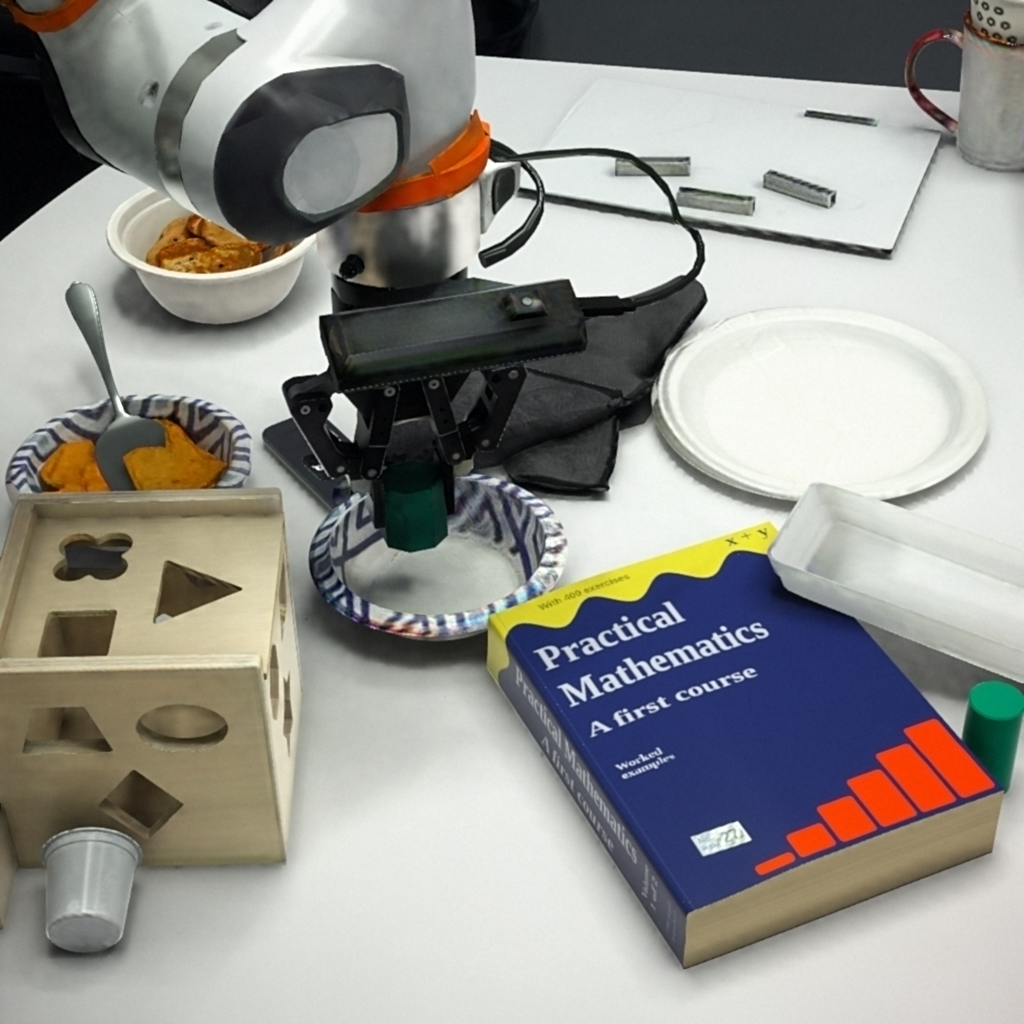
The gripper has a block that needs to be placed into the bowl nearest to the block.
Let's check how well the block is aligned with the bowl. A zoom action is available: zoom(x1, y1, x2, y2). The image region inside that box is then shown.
zoom(160, 310, 680, 830)
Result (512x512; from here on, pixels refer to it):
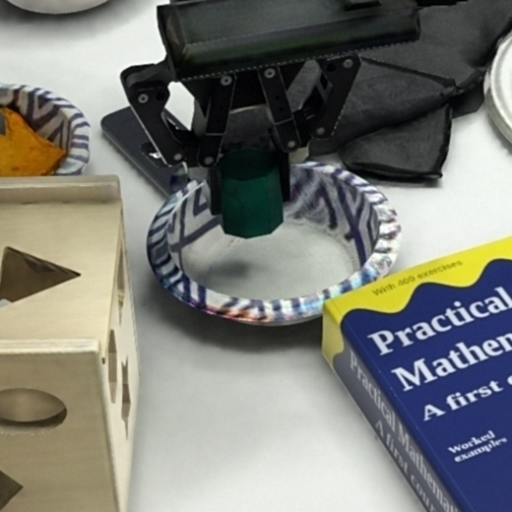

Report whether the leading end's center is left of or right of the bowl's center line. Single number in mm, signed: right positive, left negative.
-13.0

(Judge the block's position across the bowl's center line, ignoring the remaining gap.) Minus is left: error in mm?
-13.0 mm

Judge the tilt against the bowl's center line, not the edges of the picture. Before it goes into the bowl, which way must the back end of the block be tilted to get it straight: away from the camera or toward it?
The back end must be tilted 8° toward the camera.

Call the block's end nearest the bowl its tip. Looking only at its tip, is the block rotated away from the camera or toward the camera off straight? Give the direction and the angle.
Toward the camera, 8°

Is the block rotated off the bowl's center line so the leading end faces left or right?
right

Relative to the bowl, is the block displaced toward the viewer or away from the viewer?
Away from the viewer

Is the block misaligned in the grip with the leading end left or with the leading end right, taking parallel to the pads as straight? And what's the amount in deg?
right, 1°
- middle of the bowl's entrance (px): (273, 230)
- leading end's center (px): (251, 222)
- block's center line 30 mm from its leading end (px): (247, 178)
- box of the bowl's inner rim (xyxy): [168, 166, 378, 300]
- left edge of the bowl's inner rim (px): (166, 236)
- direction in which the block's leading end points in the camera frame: [0.06, 0.86, 0.50]
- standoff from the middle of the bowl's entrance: 3.4 mm
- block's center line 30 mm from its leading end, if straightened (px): (248, 182)
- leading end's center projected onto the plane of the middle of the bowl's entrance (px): (251, 226)
